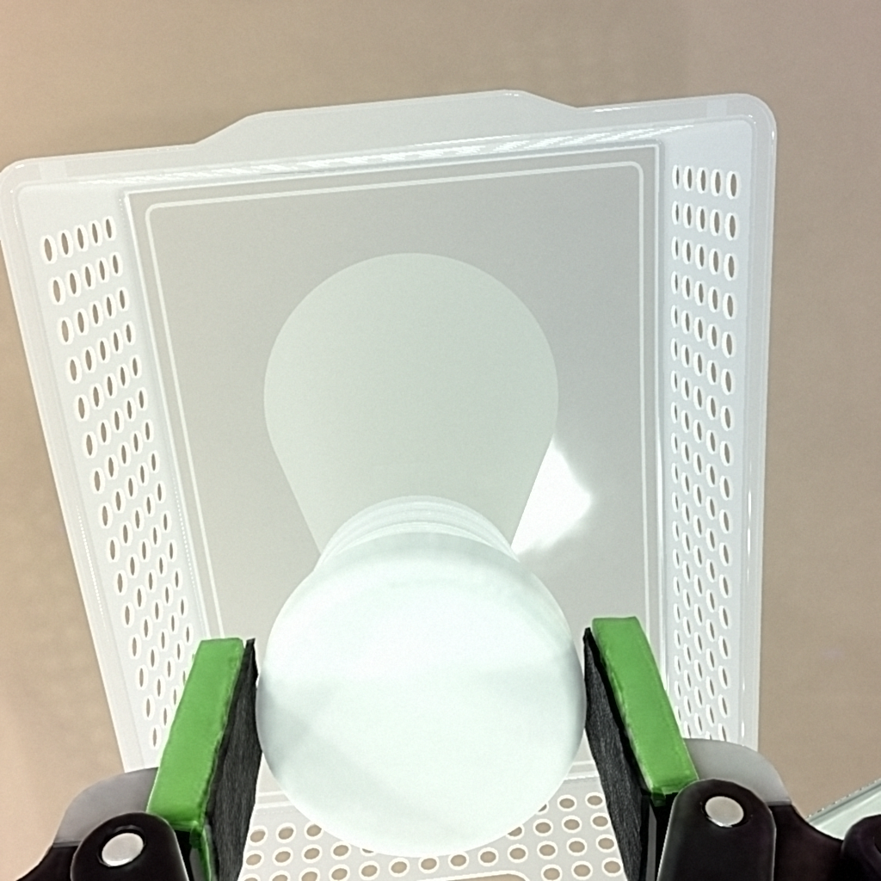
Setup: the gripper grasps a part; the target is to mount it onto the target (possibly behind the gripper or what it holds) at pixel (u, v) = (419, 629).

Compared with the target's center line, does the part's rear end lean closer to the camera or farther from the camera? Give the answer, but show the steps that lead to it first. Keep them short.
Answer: Leading end at (421, 675)
10 mm back along its center line: (422, 706)
If it were straight, that would be at (422, 710)
The difference has a component of 3.6 px closer to the camera
At about 5.32 px/mm, that's 3.6 / 5.32 = 0.7 mm
Its rear end leans asin(0.7 / 10) = 4° that way, so its leading end points farther from the camera
Final answer: closer
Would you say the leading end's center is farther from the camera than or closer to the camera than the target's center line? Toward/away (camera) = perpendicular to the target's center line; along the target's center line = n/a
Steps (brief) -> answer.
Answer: Leading end at (421, 675), target at (419, 629)
Gap along the axis ≈ 26.6 mm
Pushed straight on, it lands at (418, 599)
Its miss has a component of 30.0 px closer to the camera
Scale that way ≈ 4.47 px/mm
Offset = 30.0 / 4.47 = 6.7 mm
Final answer: closer
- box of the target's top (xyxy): [304, 525, 531, 726]
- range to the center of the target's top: 19.3 cm
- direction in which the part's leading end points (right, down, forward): [-0.04, -0.26, 0.96]
